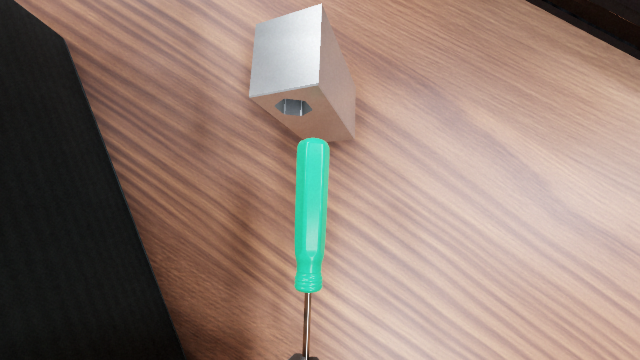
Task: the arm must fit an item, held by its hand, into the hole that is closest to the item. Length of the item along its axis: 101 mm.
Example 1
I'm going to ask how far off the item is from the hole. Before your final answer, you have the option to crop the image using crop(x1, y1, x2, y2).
crop(170, 10, 410, 250)
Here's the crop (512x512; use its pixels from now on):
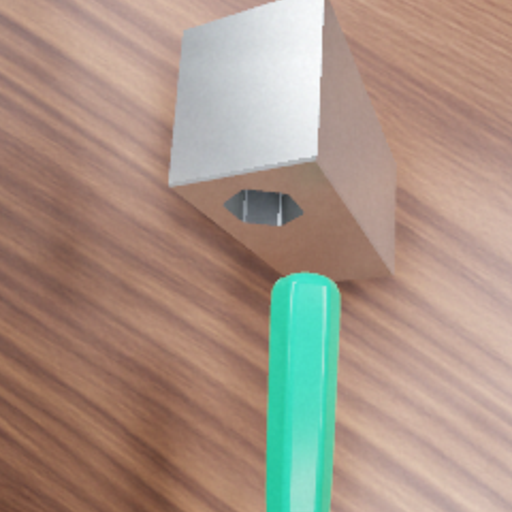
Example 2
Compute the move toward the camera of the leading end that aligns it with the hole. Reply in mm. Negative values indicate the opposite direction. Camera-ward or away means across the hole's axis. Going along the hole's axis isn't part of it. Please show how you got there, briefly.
Leading end at [306, 276], hole at [263, 208]
Gap along the axis ≈ 13.0 mm
Pushed straight in, it lands at [310, 205]
Its miss has a component of 7.2 px toward the camera
Scale that way ≈ 2.69 px/mm
Offset = 7.2 / 2.69 = 2.7 mm
Answer: -2.7
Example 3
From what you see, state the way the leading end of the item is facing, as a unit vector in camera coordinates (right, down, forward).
[0.03, -0.99, 0.13]
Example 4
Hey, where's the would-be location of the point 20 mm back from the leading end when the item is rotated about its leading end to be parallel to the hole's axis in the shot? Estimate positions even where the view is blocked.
[301, 394]
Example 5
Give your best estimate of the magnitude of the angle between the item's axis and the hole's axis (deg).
3
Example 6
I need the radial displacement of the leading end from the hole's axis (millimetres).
8.5
